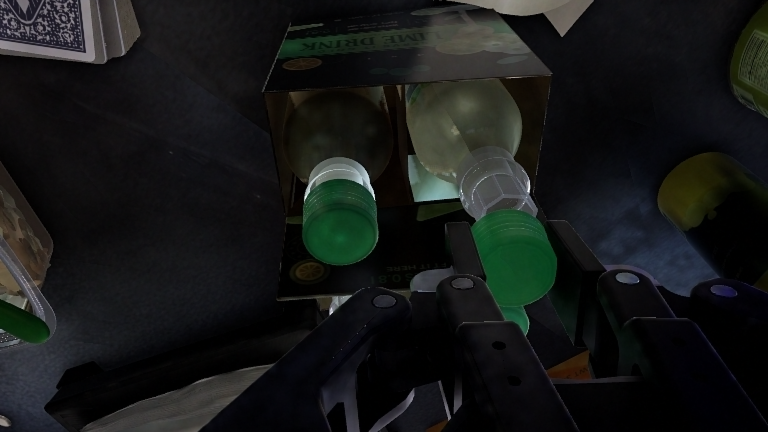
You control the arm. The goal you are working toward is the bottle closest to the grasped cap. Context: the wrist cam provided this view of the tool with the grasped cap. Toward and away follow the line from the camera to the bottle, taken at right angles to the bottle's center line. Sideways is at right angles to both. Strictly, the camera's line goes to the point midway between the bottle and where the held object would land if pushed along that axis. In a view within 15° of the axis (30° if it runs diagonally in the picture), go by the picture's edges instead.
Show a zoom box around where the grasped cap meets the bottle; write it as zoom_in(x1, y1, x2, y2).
zoom_in(410, 170, 570, 330)
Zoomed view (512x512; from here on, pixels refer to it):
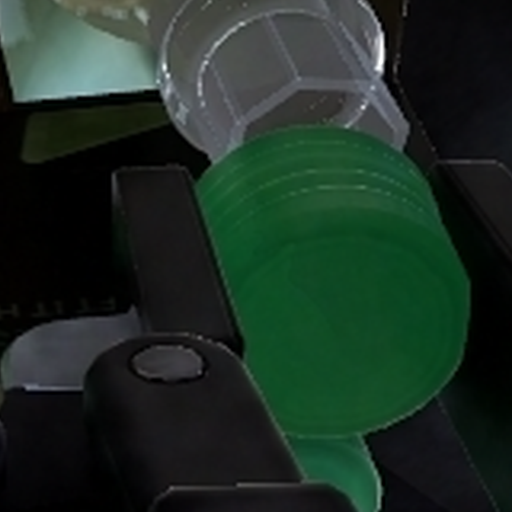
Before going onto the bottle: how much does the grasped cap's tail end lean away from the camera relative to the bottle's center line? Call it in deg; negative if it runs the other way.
-8
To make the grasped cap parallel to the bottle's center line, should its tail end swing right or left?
right
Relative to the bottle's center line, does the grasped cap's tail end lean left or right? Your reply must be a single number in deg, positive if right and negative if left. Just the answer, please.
-3
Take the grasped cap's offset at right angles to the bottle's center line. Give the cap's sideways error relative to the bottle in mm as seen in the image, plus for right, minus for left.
-4 mm
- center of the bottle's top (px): (314, 155)
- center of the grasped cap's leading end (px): (301, 230)
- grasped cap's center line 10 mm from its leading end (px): (320, 286)
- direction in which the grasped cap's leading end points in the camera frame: [0.02, -0.48, 0.88]
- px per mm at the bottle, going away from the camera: 7.5
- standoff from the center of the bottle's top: 13 mm
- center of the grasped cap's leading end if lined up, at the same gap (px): (348, 227)
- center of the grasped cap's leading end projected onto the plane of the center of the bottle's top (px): (269, 158)
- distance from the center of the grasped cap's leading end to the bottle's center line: 5 mm
